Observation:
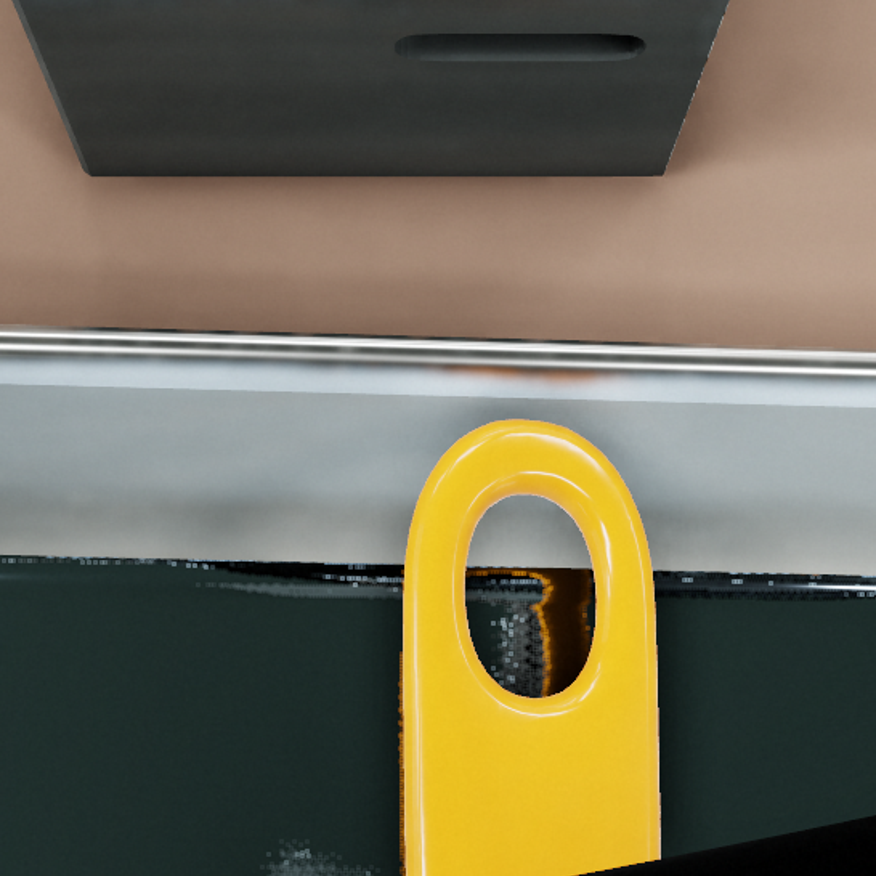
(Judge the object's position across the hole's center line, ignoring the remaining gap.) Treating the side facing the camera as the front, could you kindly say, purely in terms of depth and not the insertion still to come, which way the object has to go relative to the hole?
Toward the back

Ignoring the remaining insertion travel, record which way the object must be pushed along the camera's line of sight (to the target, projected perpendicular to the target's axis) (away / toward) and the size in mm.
Away, 0.8 mm
